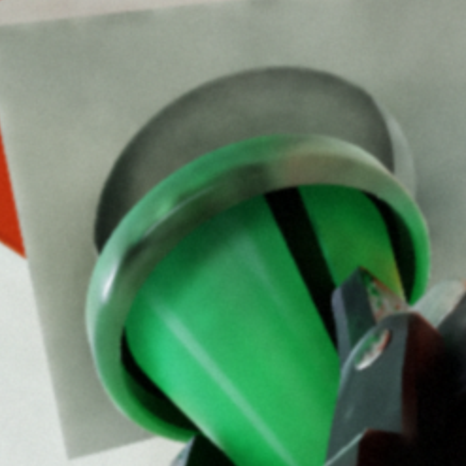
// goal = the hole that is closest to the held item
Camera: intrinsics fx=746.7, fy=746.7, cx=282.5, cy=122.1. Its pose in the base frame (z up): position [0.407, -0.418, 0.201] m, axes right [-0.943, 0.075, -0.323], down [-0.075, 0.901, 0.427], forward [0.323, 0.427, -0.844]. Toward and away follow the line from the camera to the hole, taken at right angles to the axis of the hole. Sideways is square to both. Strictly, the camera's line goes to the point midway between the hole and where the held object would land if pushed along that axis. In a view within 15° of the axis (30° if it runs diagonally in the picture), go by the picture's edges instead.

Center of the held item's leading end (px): [259, 282]
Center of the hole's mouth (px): [265, 224]
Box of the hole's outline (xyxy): [94, 66, 415, 359]
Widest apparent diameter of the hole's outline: 336 px
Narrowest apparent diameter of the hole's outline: 276 px
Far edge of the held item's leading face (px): [309, 377]
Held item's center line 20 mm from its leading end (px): [297, 350]
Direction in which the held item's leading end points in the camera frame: [-0.38, -0.46, 0.81]
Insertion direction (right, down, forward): [-0.30, -0.39, 0.87]
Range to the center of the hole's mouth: 16.1 cm
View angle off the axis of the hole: 35°
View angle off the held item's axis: 45°
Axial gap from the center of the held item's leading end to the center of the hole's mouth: 9.6 mm
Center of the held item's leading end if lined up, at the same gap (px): [278, 247]
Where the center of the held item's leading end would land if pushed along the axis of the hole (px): [247, 257]
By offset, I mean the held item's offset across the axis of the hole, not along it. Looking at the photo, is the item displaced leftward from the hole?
Yes
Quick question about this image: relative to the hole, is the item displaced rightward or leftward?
It's displaced leftward.
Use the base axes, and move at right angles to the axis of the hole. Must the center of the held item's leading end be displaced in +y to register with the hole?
No
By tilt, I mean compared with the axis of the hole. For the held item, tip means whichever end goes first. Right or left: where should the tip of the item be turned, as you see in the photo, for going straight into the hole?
right
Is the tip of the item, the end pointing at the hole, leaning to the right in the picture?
No
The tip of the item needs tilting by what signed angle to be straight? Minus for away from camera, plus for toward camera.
-6°
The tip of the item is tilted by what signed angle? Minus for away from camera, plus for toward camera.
+6°
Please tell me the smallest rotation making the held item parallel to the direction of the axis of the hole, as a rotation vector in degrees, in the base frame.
[4, 4, 3]
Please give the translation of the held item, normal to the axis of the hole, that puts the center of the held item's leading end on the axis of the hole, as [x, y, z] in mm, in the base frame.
[-3.8, -7.3, -2.8]
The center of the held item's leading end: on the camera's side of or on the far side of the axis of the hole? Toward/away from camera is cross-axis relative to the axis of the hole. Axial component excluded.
Far side
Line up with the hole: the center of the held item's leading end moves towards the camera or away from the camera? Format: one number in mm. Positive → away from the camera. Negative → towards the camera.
-5.5
